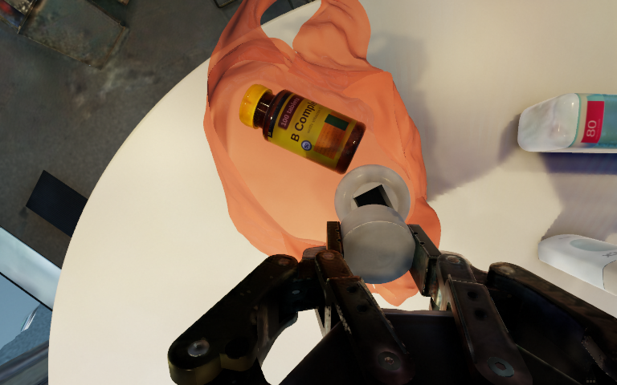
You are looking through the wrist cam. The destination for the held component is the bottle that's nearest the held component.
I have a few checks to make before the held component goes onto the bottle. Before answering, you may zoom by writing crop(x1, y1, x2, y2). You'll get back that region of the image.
crop(290, 160, 440, 310)
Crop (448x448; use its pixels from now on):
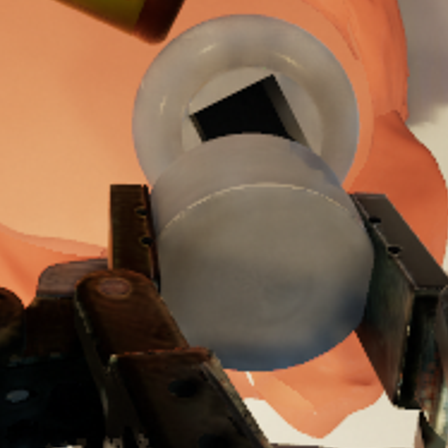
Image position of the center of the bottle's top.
[251, 136]
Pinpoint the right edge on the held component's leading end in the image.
[347, 221]
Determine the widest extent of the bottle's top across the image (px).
141 px
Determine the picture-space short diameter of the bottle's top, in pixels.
136 px
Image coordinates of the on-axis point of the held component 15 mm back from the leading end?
[256, 270]
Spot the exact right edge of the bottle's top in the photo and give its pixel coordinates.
[323, 137]
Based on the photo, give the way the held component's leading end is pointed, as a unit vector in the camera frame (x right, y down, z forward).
[0.05, -0.43, 0.90]
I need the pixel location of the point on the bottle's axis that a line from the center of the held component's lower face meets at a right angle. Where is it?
[266, 155]
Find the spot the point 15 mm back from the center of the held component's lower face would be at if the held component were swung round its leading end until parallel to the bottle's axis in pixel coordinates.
[250, 240]
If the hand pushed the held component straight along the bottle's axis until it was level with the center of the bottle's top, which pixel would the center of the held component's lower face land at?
[233, 192]
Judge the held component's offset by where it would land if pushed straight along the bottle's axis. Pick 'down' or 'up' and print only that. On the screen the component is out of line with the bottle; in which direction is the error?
down
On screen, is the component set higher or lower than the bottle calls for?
lower
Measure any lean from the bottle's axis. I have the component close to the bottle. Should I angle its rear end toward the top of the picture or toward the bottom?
Top
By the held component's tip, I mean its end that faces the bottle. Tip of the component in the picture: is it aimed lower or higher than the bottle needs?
higher
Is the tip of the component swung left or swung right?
It's swung left.
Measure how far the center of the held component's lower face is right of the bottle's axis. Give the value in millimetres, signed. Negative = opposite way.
-3.9
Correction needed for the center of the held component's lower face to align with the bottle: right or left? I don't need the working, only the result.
right
